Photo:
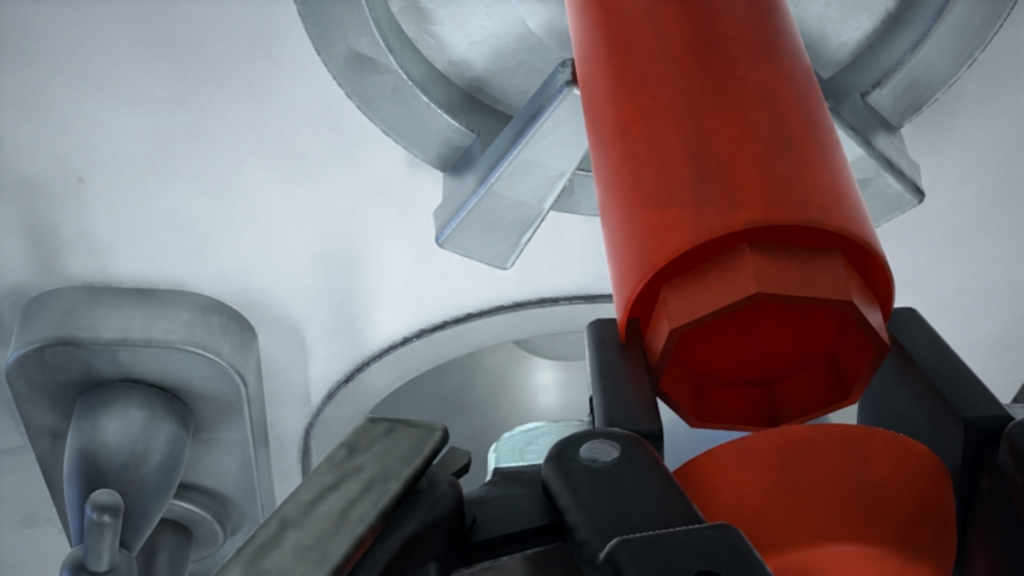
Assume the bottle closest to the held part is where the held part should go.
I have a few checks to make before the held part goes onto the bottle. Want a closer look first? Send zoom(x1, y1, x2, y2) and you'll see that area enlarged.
zoom(500, 86, 990, 576)
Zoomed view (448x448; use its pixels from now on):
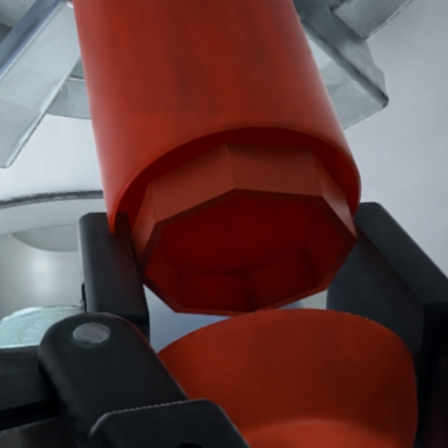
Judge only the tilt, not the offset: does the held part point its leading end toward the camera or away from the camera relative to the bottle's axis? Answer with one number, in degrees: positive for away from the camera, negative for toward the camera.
+1
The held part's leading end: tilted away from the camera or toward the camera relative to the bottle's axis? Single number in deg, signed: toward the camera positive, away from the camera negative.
-1
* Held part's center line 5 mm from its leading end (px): (275, 422)
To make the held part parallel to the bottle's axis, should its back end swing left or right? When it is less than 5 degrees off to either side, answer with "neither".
neither
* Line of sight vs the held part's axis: 60 degrees
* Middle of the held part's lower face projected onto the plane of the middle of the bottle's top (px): (247, 280)
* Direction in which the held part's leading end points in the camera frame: [-0.01, -0.75, 0.66]
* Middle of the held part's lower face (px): (268, 386)
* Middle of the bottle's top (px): (244, 258)
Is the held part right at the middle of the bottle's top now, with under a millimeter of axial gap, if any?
No
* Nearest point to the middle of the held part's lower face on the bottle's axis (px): (266, 366)
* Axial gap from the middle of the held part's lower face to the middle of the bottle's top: 16.6 mm
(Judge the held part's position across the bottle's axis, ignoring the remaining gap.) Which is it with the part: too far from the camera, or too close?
Too far from the camera, 5.2 mm.
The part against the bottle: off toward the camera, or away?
away
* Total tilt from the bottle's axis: 1 degree
